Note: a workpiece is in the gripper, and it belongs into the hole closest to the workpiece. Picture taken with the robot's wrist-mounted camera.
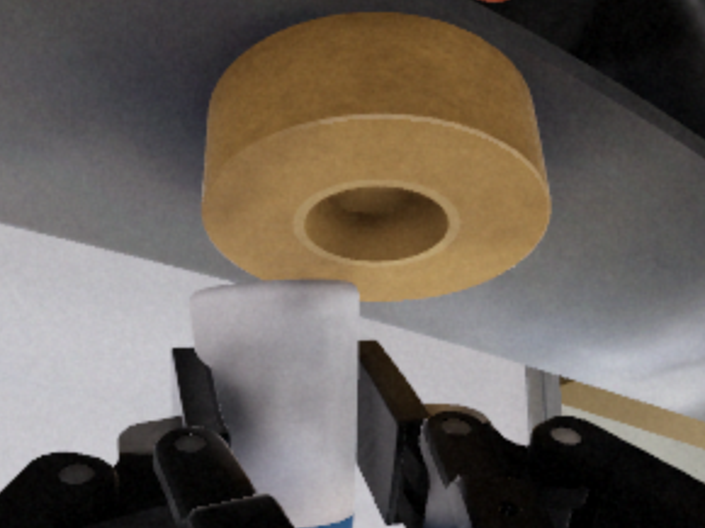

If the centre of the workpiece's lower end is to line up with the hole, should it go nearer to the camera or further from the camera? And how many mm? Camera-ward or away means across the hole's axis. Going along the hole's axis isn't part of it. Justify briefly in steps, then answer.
Leading end at (272, 286), hole at (376, 226)
Gap along the axis ≈ 28.4 mm
Pushed straight in, it lands at (276, 170)
Its miss has a component of 55.9 px nearer to the camera
Scale that way ≈ 2.34 px/mm
Offset = 55.9 / 2.34 = 23.9 mm
Answer: 23.9 mm further
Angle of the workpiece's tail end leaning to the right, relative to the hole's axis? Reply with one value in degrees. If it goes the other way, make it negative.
5
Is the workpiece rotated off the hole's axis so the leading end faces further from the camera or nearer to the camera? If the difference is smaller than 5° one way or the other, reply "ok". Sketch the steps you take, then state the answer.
If it were straight, the workpiece would be seen about 64° from end-on
It's seen about 85° from end-on
Its tail end leans 85 - 64 = 21° further from the camera, so its leading end points nearer to the camera
Answer: nearer
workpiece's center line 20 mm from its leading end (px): (278, 386)
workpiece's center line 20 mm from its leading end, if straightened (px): (267, 380)
